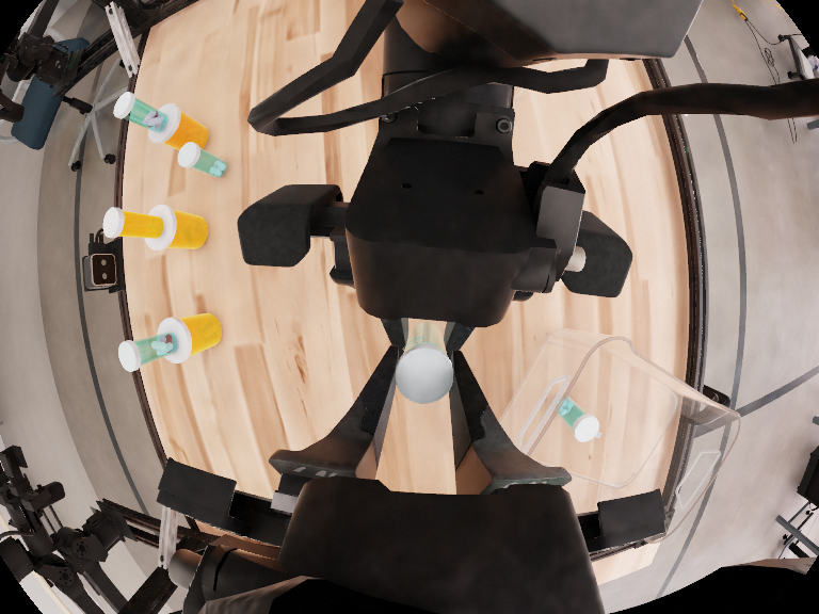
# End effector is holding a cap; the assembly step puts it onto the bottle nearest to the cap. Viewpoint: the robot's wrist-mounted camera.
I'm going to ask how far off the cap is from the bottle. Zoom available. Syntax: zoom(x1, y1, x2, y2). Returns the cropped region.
zoom(370, 300, 480, 410)
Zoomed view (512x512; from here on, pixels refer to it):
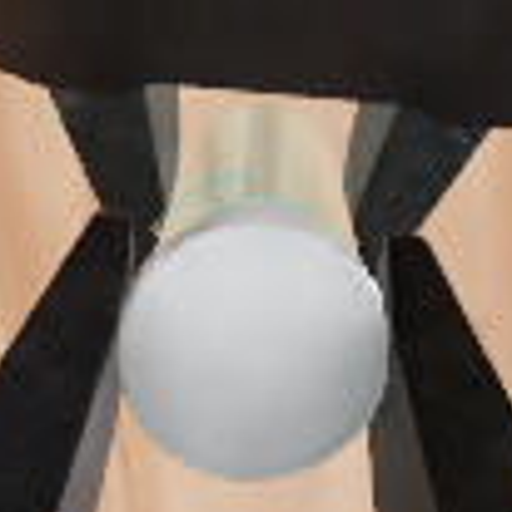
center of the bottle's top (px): [255, 299]
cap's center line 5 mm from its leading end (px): [253, 351]
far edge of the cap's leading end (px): [252, 462]
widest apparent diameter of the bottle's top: 221 px
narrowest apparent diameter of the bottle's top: 206 px
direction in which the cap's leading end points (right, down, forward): [0.03, -0.06, 1.00]
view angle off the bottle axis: 16.2°
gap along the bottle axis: 9 mm
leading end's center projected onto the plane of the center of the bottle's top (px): [253, 313]
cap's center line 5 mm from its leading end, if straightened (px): [252, 354]

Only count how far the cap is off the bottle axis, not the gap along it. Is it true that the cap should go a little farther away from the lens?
No

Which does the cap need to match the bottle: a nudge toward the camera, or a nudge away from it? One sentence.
It needs a nudge toward the camera.

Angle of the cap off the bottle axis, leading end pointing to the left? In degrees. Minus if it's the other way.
1.1
